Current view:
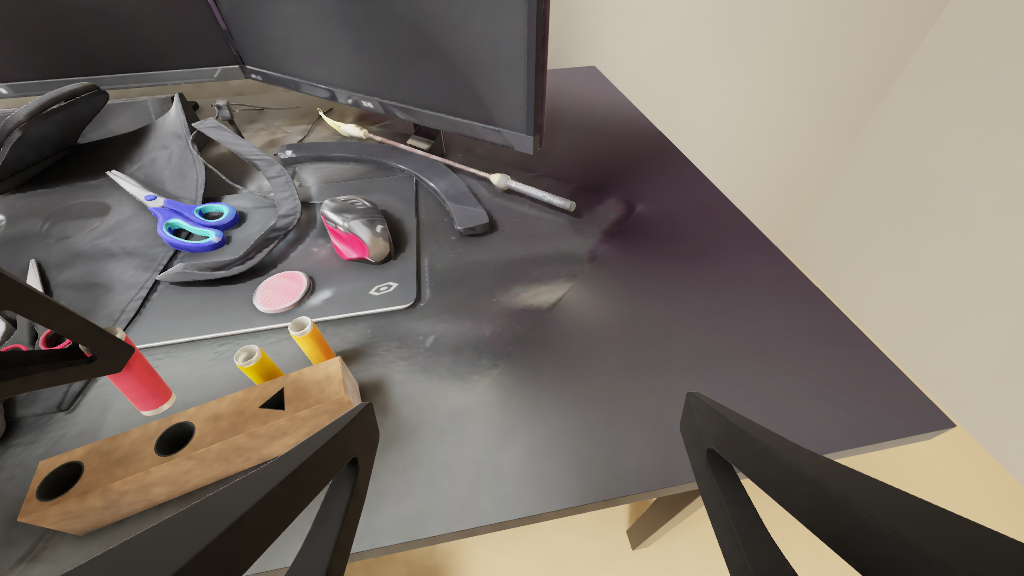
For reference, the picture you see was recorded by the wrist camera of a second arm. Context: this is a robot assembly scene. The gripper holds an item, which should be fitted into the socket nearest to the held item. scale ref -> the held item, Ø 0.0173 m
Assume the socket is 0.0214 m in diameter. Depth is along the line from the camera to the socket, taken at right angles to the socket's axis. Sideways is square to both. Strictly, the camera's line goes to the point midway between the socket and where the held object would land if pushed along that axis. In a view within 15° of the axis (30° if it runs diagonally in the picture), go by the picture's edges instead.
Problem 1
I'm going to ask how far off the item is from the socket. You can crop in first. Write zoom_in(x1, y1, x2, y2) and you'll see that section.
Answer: zoom_in(60, 280, 260, 480)
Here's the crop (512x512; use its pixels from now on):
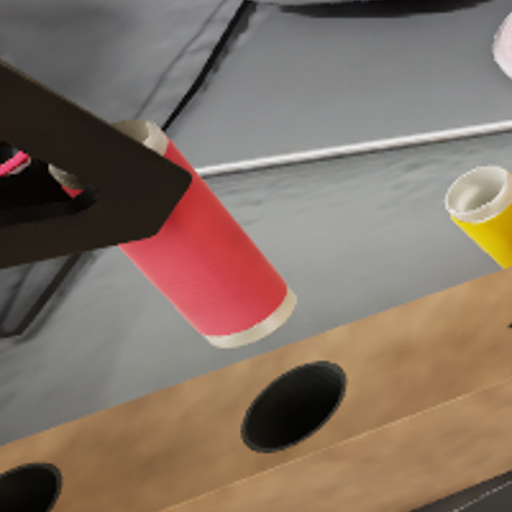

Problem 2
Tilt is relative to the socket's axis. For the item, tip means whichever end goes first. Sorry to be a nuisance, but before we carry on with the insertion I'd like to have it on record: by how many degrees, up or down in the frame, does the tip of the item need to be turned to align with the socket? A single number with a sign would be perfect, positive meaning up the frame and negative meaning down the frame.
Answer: +10°

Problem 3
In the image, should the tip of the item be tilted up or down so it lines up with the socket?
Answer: up

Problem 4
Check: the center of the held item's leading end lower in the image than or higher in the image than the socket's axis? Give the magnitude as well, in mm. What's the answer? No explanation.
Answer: higher, 10.4 mm

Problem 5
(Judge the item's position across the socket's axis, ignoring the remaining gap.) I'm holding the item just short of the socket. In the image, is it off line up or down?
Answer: up
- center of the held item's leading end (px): [253, 318]
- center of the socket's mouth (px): [294, 405]
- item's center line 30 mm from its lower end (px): [180, 235]
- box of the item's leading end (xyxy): [209, 289, 297, 348]
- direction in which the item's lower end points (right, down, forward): [-0.02, 0.80, 0.60]

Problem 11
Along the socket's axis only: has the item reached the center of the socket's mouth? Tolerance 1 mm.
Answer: no
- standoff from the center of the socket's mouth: 30.4 mm
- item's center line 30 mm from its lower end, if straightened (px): [156, 255]
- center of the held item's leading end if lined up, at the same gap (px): [207, 354]
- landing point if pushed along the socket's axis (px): [335, 371]
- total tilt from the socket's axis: 11°
